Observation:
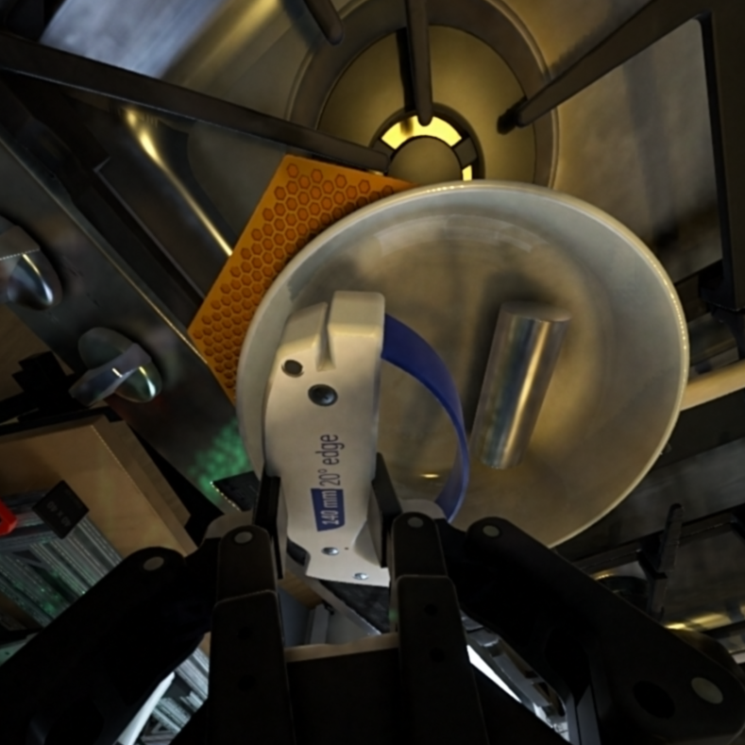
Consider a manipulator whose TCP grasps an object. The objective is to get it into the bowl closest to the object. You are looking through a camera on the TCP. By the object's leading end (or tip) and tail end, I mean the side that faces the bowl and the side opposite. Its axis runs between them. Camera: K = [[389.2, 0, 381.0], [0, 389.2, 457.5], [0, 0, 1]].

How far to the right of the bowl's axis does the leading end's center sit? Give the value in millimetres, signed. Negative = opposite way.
-34

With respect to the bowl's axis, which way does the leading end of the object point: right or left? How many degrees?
right, 2 deg

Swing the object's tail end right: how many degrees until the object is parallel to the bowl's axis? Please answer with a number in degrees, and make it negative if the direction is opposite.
2

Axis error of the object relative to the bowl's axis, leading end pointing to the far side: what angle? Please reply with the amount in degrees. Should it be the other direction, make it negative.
-14

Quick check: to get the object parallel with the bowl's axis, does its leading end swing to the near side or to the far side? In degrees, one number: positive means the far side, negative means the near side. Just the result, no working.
14
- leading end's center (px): [368, 470]
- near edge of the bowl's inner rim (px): [449, 189]
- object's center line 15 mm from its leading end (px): [366, 504]
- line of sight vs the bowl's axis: 35 deg
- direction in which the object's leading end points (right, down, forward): [0.03, -0.78, 0.63]
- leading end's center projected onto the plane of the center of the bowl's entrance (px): [370, 440]
